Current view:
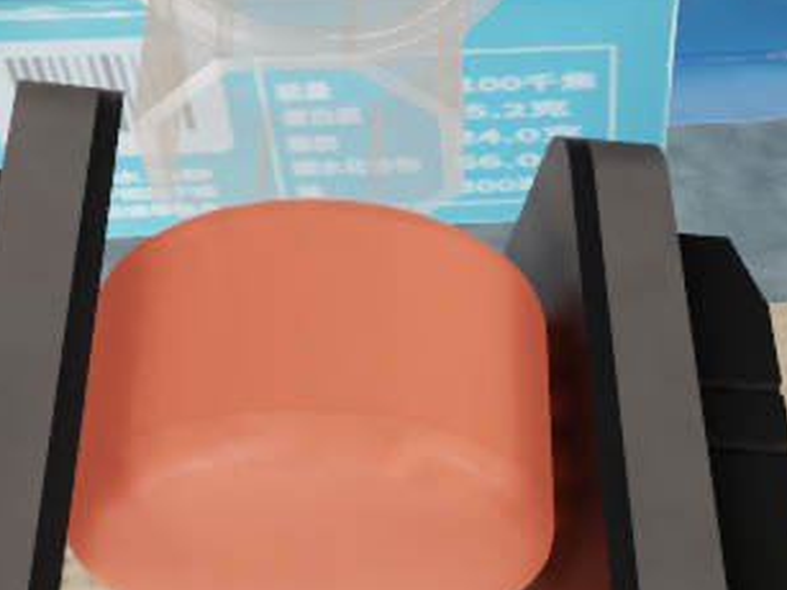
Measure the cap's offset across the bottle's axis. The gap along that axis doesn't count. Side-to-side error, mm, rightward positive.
1.9 mm
